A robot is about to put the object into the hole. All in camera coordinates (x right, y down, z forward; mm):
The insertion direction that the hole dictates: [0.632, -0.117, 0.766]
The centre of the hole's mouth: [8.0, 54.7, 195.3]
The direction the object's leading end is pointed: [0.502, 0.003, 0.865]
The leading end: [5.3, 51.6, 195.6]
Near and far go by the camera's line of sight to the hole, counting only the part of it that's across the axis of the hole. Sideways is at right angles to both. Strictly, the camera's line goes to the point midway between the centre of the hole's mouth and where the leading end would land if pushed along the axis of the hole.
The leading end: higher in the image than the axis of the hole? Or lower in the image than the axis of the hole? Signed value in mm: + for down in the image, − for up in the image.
-4.0
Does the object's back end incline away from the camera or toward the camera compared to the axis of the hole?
toward
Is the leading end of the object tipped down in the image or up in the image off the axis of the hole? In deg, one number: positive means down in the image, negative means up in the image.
1
